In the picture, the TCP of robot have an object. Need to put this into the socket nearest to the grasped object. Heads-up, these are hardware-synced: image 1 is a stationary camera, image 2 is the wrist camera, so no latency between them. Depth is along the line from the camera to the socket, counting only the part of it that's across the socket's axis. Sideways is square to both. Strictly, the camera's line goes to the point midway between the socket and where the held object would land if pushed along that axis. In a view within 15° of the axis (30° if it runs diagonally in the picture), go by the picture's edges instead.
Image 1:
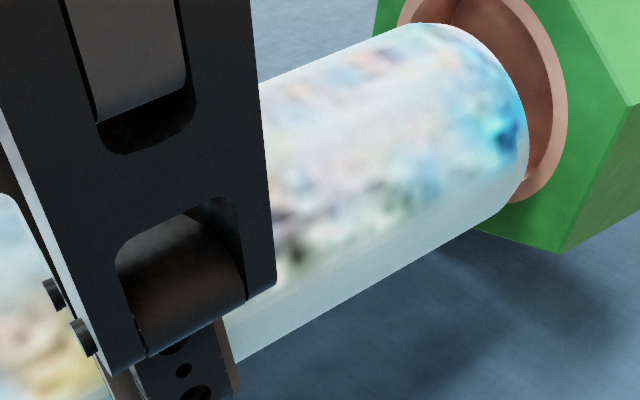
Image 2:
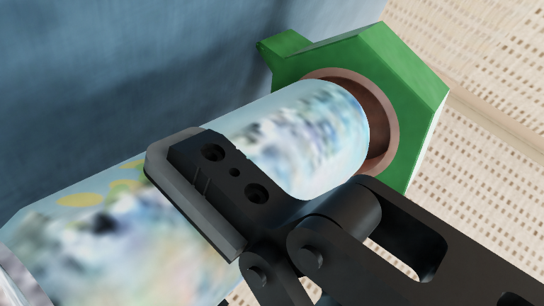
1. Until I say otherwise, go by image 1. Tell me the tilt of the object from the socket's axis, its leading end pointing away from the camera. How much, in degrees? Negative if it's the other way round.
-3

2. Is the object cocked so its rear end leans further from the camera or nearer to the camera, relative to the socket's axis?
further

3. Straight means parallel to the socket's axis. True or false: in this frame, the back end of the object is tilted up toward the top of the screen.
False

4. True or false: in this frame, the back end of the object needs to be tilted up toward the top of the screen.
True

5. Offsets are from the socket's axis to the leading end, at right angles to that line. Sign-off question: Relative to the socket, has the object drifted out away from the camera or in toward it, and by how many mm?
Out away from the camera, 2.0 mm

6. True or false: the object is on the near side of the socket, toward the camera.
False
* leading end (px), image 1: (458, 115)
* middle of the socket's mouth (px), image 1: (469, 91)
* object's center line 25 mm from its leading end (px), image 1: (386, 150)
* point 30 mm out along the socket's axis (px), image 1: (382, 124)
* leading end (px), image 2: (324, 127)
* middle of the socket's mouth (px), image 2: (337, 128)
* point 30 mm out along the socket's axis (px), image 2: (311, 153)
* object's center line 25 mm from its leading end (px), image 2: (298, 145)
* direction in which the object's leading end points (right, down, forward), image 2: [0.59, -0.38, 0.71]
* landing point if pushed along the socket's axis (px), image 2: (328, 124)
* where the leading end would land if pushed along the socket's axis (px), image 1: (471, 110)

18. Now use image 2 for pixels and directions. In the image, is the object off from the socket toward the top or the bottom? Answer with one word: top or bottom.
top

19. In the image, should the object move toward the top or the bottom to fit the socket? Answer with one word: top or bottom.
bottom
